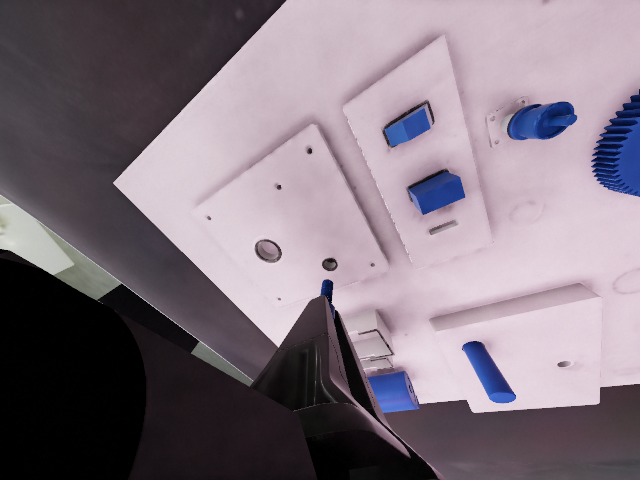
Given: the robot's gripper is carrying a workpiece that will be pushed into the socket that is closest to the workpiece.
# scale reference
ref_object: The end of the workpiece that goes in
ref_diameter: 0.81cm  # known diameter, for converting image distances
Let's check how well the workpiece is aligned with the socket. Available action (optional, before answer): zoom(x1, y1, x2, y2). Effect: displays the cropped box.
zoom(300, 220, 400, 320)
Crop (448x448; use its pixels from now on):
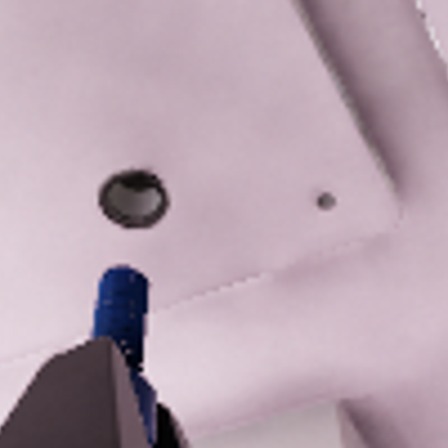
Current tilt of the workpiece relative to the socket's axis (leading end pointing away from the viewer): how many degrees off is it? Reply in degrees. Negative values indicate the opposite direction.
-7
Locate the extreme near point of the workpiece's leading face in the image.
(127, 264)
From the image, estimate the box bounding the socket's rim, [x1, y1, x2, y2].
[108, 178, 159, 220]
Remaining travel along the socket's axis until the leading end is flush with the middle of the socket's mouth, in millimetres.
16.8 mm
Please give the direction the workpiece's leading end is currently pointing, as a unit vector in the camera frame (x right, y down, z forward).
[0.12, -0.58, 0.81]
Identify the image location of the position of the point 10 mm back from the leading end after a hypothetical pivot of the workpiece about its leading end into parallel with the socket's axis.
(118, 327)
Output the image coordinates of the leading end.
(124, 281)
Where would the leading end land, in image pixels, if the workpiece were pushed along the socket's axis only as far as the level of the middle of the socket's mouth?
(133, 217)
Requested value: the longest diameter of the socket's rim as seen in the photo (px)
51
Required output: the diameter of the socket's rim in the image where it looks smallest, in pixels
41
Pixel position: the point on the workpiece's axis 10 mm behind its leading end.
(118, 332)
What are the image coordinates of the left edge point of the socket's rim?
(107, 195)
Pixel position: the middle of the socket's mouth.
(133, 199)
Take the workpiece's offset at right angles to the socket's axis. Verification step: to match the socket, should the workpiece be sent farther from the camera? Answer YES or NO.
NO
